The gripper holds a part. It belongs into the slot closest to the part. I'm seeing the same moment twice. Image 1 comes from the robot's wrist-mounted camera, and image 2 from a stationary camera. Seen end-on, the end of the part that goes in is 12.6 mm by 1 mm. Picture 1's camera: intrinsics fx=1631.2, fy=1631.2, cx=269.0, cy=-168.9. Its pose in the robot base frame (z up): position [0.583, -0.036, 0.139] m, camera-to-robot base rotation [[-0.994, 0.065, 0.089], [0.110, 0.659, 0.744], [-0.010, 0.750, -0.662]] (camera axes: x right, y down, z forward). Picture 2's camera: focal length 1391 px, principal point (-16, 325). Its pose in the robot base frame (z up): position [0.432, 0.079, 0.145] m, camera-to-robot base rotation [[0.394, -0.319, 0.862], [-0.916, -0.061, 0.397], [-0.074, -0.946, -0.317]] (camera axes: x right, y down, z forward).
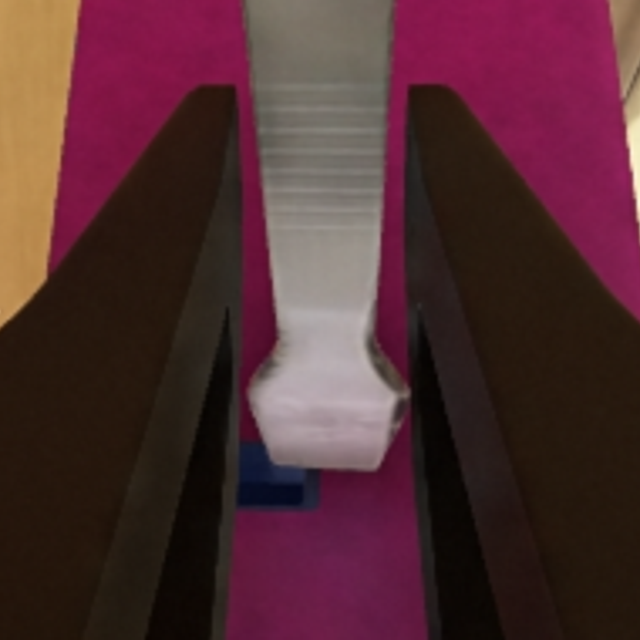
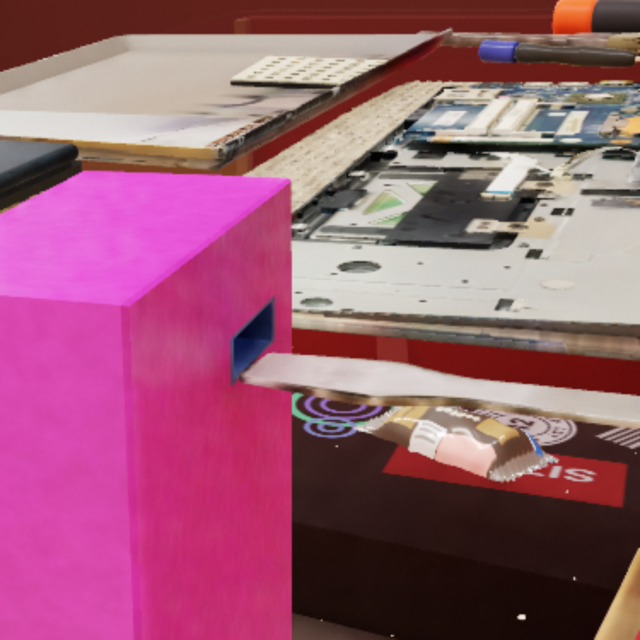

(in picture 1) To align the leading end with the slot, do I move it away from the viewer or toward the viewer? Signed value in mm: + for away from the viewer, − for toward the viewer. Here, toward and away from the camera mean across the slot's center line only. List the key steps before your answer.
Picture 1: leading end at (326, 466), slot at (214, 474)
Picture 2: leading end at (247, 366), slot at (253, 339)
Let g be the gap along the axis, d the offset away from picture 1's camera, and s the offset to the right in picture 1
s ≈ 10.6 mm
In picture 1 it looks -1.3 mm out along the axis: 0.35 g + 0.93 d - 0.09 s = -1.3
In picture 2 it looks -0.4 mm out along the axis: 0.96 g + 0.13 d - 0.25 s = -0.4
Solving: g = 2.5 mm, d = -1.3 mm
So: 1.3
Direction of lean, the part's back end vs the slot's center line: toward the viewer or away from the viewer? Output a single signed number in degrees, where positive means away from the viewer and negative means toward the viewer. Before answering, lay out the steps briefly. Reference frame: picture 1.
If it were straight, the part would be seen about 20° from end-on
It's seen about 21° from end-on
Its back end leans 21 - 20 = 1° away from the viewer, so its leading end points toward the viewer
So: 1
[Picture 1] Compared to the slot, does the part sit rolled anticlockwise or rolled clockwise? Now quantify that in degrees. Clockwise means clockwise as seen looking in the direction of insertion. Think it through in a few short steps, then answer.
Across its leading end, its midline runs from (274, 465) to (379, 467)
Matched to the slot, that would run from (274, 466) to (379, 467)
So it's rolled about 1° clockwise
So: 1 degree clockwise
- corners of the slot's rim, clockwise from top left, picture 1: (127, 444), (305, 445), (304, 505), (122, 503)
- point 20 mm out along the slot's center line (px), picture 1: (200, 389)
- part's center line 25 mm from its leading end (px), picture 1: (323, 350)
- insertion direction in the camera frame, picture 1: [0.04, 0.66, 0.75]
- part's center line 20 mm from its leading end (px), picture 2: (409, 385)
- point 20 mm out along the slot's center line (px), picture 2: (406, 353)
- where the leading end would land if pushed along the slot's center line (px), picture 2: (228, 364)
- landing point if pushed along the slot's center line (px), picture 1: (327, 476)
